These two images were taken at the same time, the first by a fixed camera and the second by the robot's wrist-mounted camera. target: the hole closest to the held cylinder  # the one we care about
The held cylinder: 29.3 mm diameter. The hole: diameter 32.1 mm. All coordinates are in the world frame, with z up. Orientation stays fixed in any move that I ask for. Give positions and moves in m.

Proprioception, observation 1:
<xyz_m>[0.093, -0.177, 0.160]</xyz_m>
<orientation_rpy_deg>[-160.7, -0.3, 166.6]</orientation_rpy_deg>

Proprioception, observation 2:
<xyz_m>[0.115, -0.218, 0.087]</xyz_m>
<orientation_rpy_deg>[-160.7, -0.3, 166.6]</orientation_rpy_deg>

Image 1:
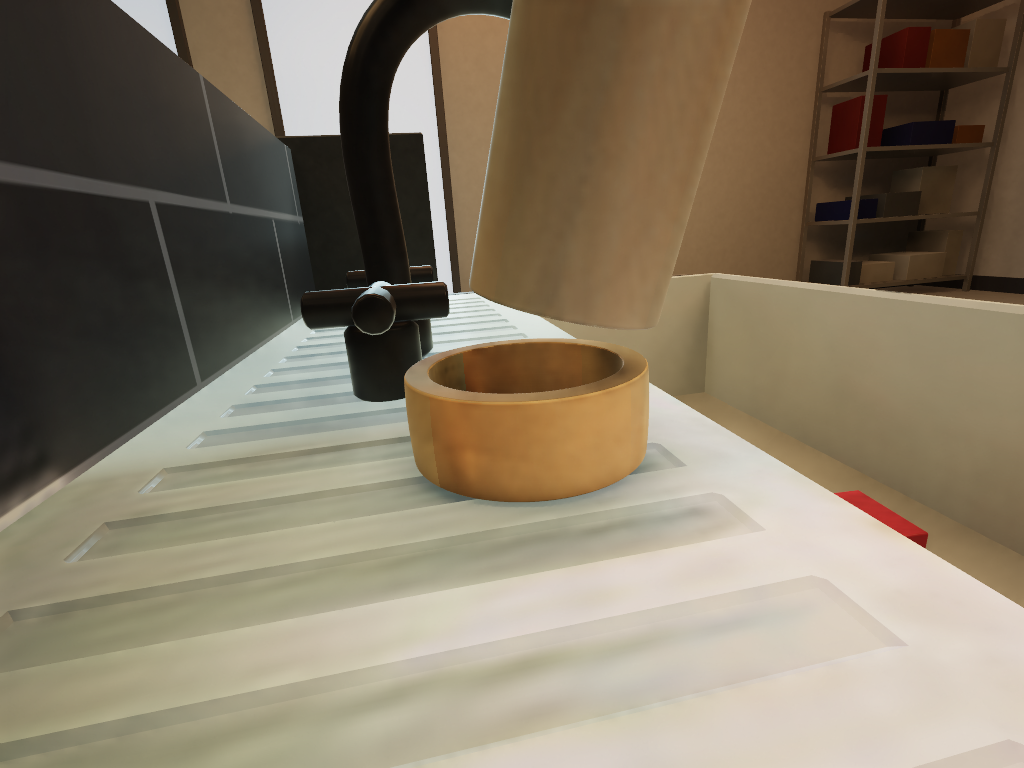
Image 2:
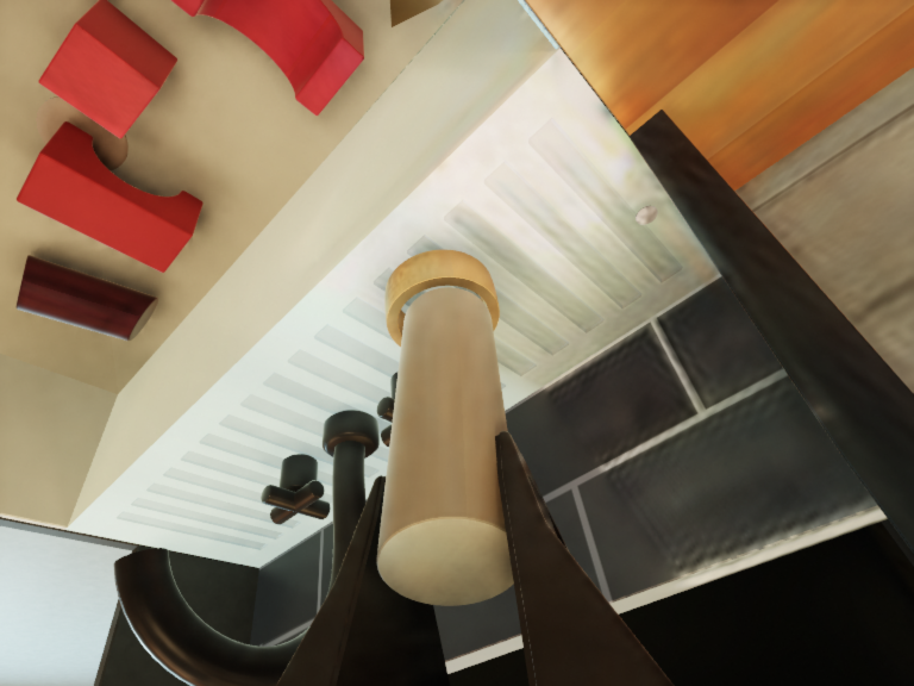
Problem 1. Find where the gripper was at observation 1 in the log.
[0.093, -0.177, 0.160]

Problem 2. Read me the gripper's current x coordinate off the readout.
0.115

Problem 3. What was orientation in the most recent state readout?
[-160.7, -0.3, 166.6]

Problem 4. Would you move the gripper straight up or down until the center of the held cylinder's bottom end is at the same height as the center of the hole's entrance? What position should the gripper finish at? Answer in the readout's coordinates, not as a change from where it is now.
[0.115, -0.218, 0.077]
